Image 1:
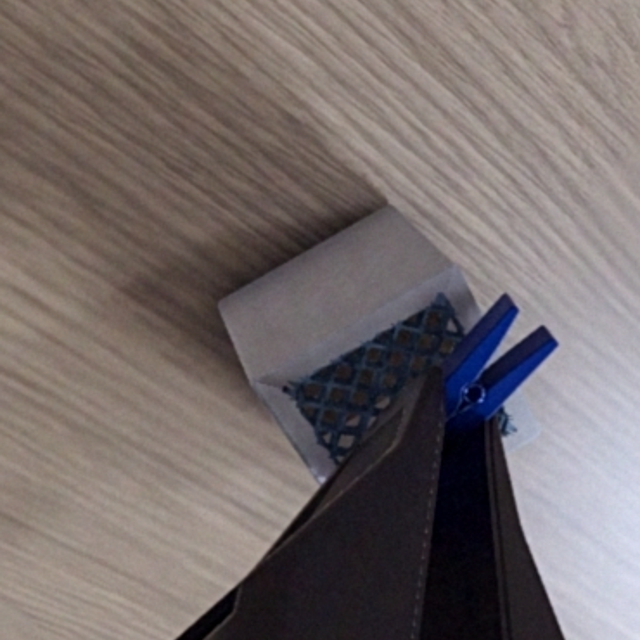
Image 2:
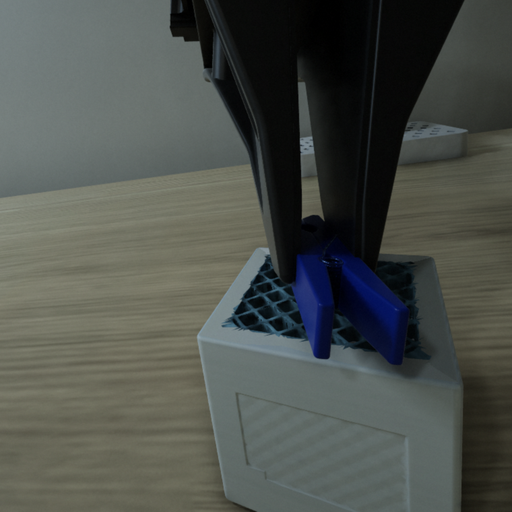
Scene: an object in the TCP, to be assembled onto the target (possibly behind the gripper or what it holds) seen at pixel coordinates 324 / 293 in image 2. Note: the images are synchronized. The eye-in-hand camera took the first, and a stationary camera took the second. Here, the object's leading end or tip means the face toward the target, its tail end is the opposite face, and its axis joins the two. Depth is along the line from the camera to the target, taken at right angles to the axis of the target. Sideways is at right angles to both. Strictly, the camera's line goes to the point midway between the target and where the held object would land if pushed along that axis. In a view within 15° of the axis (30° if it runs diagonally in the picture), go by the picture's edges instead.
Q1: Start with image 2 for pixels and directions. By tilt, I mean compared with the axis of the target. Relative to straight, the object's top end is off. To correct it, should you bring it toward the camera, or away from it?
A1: toward
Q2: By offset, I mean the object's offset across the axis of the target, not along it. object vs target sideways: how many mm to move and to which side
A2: 1.4 mm, right
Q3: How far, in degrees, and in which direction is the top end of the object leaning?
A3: 9° to the right
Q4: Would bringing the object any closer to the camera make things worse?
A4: Yes
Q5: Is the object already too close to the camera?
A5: Yes
